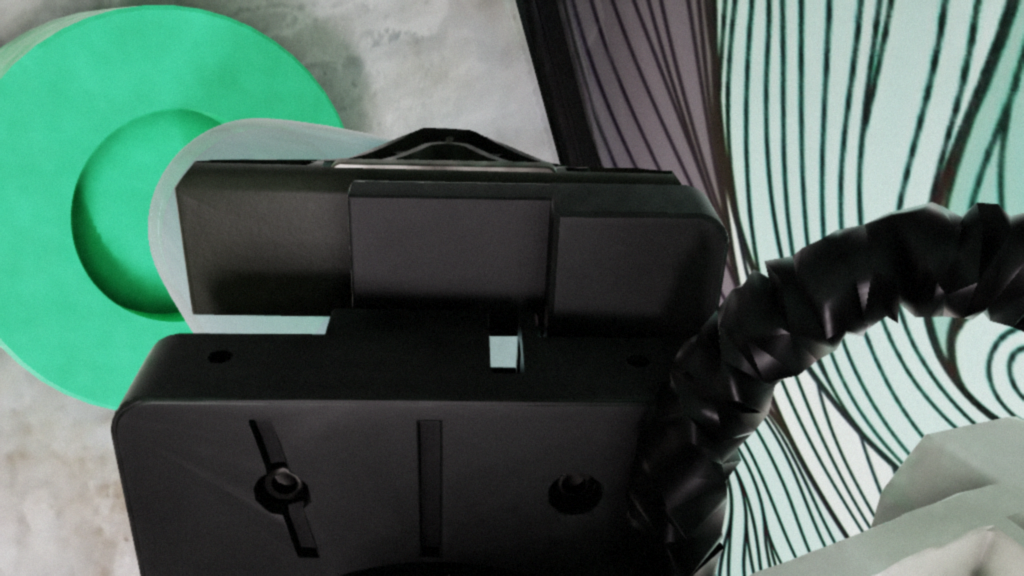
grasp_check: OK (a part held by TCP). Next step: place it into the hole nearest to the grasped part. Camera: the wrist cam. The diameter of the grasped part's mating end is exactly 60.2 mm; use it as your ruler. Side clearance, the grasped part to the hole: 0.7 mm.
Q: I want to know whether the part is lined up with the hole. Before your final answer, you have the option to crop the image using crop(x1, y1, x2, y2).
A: crop(0, 0, 440, 440)
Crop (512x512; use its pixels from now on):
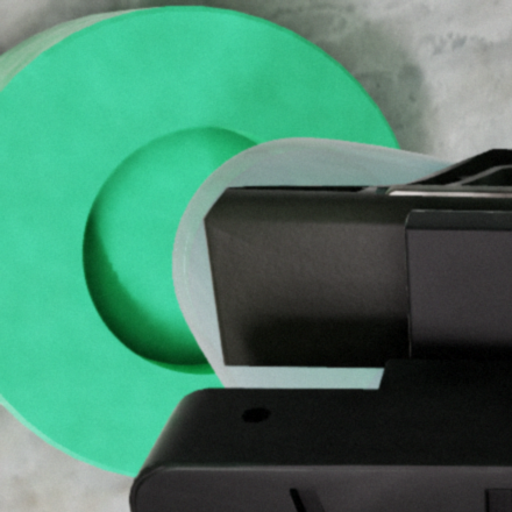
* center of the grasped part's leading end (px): [287, 252]
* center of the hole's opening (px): [214, 252]
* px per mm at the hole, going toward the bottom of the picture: 4.0
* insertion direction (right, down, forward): [-0.65, -0.19, 0.74]
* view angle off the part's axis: 32°
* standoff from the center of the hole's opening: 20 mm
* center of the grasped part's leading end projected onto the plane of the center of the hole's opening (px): [251, 241]
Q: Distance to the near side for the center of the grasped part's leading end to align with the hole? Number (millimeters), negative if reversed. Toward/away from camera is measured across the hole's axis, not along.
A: 8
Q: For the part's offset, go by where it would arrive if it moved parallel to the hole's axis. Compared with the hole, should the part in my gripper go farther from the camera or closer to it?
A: It should go closer to the camera.
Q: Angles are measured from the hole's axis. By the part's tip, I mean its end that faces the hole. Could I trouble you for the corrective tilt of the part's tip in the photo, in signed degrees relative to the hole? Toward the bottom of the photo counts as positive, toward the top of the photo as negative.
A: +9°
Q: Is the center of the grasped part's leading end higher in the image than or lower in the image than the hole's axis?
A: higher
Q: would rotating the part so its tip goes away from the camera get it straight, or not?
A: yes
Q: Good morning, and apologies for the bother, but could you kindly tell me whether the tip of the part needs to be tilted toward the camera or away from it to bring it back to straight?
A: Away
